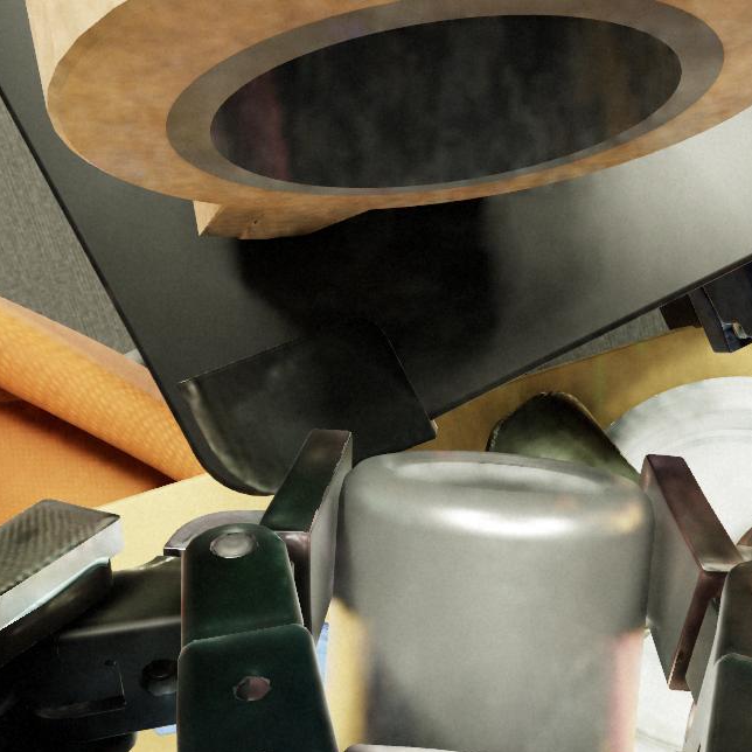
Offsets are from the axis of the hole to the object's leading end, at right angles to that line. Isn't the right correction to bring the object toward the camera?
Yes
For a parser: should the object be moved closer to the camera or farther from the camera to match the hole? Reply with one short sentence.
It should be moved closer to the camera.
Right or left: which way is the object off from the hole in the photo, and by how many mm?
Right, 0.7 mm
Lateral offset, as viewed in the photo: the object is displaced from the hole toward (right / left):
Right
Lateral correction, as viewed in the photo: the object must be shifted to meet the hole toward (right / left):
Left
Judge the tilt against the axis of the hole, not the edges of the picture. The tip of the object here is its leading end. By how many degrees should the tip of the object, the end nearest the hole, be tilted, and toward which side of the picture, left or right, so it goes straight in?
12.4° to the left
